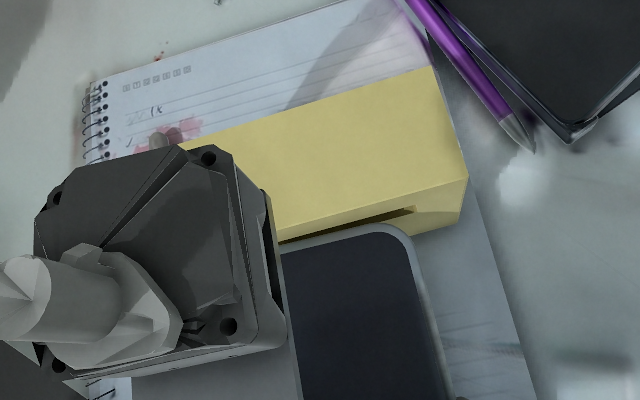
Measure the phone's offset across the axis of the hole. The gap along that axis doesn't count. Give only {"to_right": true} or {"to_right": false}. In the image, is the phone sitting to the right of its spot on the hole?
{"to_right": false}
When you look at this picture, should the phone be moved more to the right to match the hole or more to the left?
right
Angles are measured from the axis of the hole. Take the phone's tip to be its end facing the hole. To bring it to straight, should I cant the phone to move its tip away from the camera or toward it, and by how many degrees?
Tip away from the camera, 4°
